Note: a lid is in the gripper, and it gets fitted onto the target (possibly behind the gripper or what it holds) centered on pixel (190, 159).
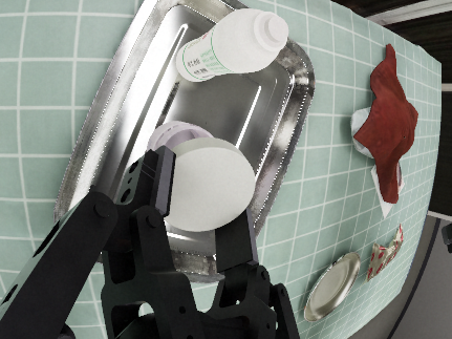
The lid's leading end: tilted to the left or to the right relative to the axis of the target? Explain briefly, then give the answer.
Leading end at [201, 181]
10 mm back along its center line: [205, 192]
If it were straight, that would be at [209, 187]
The difference has a component of 2.7 px to the left
At about 1.85 px/mm, that's 2.7 / 1.85 = 1.5 mm
Its back end leans asin(1.5 / 10) = 9° that way, so its leading end points to the right
So: right
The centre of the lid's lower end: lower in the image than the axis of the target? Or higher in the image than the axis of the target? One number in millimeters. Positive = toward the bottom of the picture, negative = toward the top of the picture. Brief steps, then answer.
Leading end at [201, 181], target at [190, 159]
Gap along the axis ≈ 38.8 mm
Pushed straight on, it lands at [180, 165]
Its miss has a component of 5.3 px toward the bottom of the picture
Scale that way ≈ 1.44 px/mm
Offset = 5.3 / 1.44 = 3.7 mm
So: 3.7
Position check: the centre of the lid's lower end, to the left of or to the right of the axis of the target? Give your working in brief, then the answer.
Leading end at [201, 181], target at [190, 159]
Gap along the axis ≈ 38.8 mm
Pushed straight on, it lands at [180, 165]
Its miss has a component of 9.8 px to the left
Scale that way ≈ 1.41 px/mm
Offset = 9.8 / 1.41 = 7.0 mm
So: left
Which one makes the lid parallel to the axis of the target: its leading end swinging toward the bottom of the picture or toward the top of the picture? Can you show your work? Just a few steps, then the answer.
Leading end at [201, 181]
10 mm back along its center line: [205, 192]
If it were straight, that would be at [209, 187]
The difference has a component of 5.4 px toward the bottom of the picture
At about 1.86 px/mm, that's 5.4 / 1.86 = 2.9 mm
Its back end leans asin(2.9 / 10) = 17° that way, so its leading end points toward the top of the picture
So: down
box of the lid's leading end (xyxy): [152, 137, 247, 218]
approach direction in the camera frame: [-0.37, -0.08, 0.93]
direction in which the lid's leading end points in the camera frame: [-0.21, -0.37, 0.90]
